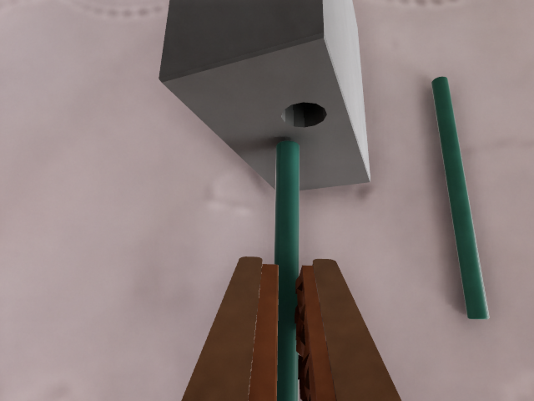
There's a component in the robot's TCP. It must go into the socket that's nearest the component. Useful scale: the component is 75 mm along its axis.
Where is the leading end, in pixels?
(287, 144)

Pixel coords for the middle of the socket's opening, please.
(303, 115)

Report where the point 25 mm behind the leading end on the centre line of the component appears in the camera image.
(286, 262)

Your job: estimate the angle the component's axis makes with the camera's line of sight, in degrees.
68

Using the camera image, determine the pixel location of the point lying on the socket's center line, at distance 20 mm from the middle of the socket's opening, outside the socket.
(305, 216)

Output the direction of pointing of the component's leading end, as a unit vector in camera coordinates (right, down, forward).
[0.02, -0.98, 0.22]

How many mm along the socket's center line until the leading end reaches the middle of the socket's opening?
1 mm

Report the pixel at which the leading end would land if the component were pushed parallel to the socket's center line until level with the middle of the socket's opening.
(287, 140)

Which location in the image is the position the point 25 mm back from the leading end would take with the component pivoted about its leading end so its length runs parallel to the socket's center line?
(288, 260)

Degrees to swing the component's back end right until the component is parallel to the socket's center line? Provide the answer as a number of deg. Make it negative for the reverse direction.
1

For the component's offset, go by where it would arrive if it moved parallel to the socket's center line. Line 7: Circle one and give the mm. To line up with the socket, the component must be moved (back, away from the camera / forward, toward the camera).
Forward, toward the camera, 9 mm

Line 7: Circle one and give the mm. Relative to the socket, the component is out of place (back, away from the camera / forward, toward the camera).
Back, away from the camera, 9 mm

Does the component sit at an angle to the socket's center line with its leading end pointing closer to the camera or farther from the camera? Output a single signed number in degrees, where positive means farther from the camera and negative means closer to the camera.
-6

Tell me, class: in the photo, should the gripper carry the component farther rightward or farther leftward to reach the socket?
It should carry it farther rightward.

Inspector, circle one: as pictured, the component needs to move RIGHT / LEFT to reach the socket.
Right
